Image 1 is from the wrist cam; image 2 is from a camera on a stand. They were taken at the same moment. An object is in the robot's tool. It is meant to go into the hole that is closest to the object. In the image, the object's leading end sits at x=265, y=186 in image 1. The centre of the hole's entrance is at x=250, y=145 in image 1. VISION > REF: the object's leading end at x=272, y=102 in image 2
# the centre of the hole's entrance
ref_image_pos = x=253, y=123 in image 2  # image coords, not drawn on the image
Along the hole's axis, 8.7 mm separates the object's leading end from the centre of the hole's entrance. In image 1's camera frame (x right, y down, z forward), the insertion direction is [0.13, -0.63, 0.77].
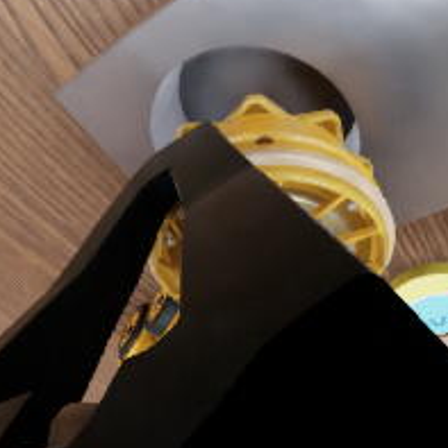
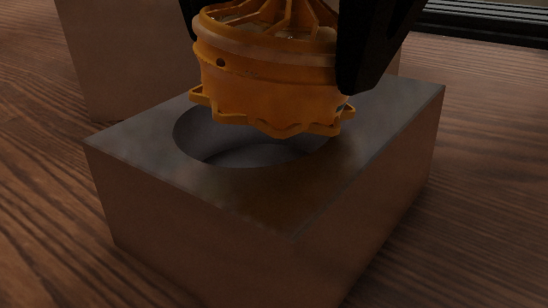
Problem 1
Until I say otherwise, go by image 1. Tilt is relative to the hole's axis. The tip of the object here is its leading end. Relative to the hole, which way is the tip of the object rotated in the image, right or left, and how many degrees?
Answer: Left, 11 degrees

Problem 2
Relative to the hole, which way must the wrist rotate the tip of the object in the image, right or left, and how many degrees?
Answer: Right, 11 degrees

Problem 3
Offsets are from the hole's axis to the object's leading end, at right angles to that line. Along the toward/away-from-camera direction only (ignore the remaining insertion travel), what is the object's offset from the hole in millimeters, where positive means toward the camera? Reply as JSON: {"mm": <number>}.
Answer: {"mm": -4}

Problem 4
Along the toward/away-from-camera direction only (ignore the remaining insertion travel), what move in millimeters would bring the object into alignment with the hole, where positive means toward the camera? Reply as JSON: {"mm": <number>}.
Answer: {"mm": 4}

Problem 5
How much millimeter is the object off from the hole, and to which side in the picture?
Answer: 6 mm to the right
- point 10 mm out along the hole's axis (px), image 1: x=243, y=169
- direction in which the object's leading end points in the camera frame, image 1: [-0.06, -0.65, 0.75]
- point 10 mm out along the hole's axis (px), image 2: x=251, y=94
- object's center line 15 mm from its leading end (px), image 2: x=279, y=55
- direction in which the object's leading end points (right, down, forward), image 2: [-0.14, 0.86, 0.48]
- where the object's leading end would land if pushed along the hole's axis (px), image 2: x=273, y=127
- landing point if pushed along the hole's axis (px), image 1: x=270, y=164

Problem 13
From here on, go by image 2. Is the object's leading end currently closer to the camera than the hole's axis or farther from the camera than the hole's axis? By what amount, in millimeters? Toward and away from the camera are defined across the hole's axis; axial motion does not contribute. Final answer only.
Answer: 4 mm closer

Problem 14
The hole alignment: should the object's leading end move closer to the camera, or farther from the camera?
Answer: farther

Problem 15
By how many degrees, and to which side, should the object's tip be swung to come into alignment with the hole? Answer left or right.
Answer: 11 degrees, right

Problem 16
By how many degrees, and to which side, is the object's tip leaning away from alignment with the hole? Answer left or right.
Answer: 11 degrees, left
